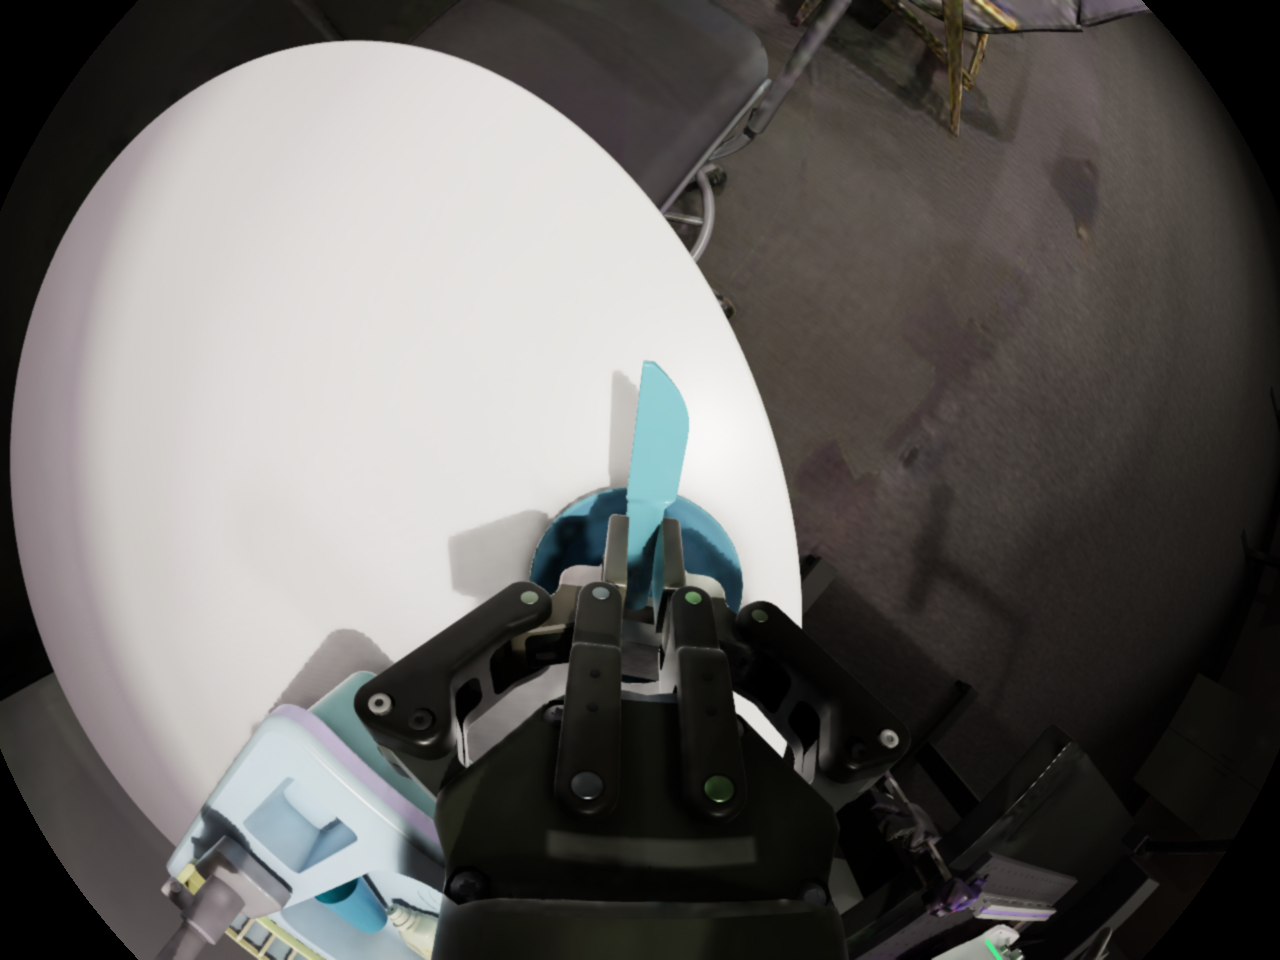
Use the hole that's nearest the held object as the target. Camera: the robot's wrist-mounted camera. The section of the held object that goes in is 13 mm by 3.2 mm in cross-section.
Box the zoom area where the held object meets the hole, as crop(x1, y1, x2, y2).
crop(590, 510, 750, 670)
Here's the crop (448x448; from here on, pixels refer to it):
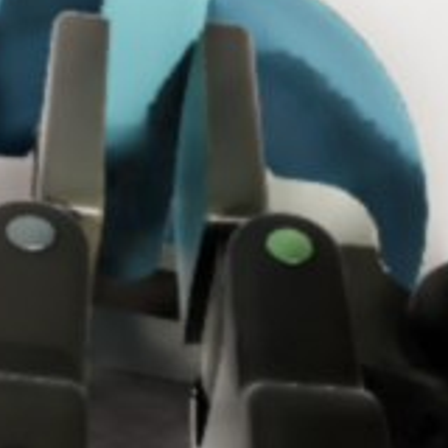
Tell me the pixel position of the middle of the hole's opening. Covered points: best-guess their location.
(126, 287)
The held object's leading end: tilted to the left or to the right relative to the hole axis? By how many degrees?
Right, 1°
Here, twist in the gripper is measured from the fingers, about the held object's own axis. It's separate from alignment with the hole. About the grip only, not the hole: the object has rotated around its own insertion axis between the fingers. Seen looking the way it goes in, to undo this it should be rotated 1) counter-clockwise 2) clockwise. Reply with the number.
1
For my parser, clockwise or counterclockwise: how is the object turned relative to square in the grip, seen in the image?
clockwise
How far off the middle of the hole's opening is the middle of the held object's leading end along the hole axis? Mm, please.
2.9 mm
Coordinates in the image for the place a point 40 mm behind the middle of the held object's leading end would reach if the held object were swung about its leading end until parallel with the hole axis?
(145, 91)
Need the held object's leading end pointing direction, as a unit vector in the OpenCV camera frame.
[-0.11, 0.82, 0.55]
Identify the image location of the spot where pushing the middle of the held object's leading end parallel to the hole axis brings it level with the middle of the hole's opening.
(112, 284)
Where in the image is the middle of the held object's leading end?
(114, 273)
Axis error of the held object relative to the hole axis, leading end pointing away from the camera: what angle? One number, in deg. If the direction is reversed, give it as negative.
-6
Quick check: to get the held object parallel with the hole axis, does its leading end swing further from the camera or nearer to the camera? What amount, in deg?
Further, 6°
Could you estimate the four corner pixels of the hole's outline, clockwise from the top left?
(70, 251), (192, 274), (185, 322), (59, 299)
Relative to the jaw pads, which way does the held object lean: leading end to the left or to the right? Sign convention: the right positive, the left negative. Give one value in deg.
1
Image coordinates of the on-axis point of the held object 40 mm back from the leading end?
(144, 69)
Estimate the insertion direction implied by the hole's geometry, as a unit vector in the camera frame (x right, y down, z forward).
[-0.11, 0.77, 0.63]
